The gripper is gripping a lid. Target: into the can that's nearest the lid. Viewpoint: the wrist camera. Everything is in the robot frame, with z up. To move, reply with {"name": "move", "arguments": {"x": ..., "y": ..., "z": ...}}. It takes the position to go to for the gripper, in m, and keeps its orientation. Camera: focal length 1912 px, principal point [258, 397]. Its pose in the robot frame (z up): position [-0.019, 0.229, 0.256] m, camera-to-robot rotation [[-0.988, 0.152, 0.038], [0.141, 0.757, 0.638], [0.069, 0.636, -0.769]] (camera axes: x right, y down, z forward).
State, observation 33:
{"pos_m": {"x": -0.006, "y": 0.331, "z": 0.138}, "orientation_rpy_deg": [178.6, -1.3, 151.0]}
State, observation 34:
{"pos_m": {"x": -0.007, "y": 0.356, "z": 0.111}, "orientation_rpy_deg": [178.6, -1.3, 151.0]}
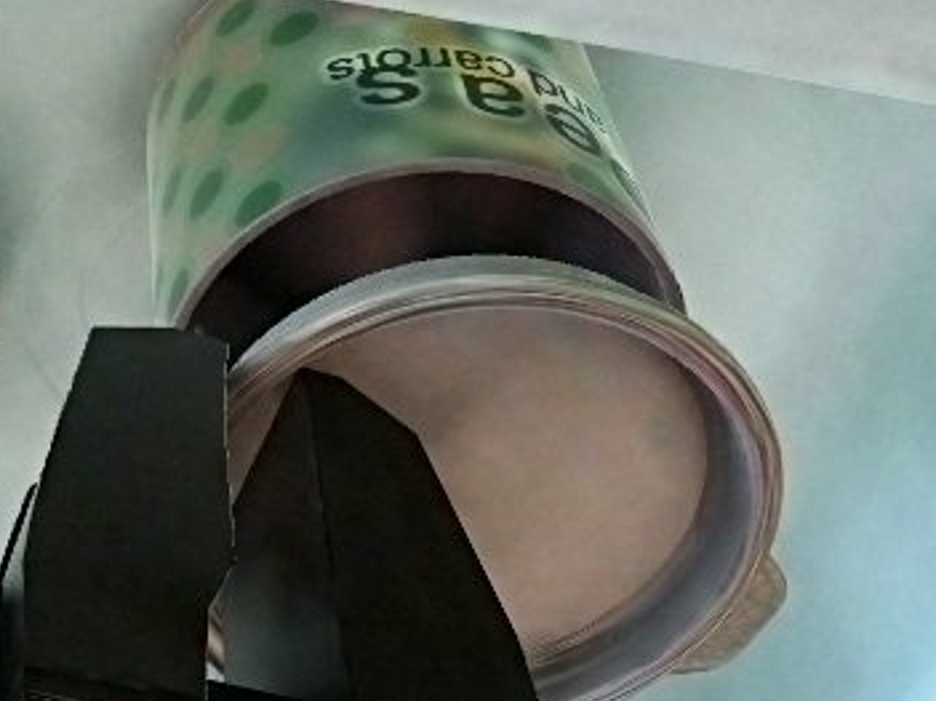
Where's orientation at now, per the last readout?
[178.6, -1.3, 151.0]
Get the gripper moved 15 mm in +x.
{"name": "move", "arguments": {"x": 0.008, "y": 0.356, "z": 0.111}}
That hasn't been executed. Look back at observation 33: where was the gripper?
{"x": -0.006, "y": 0.331, "z": 0.138}
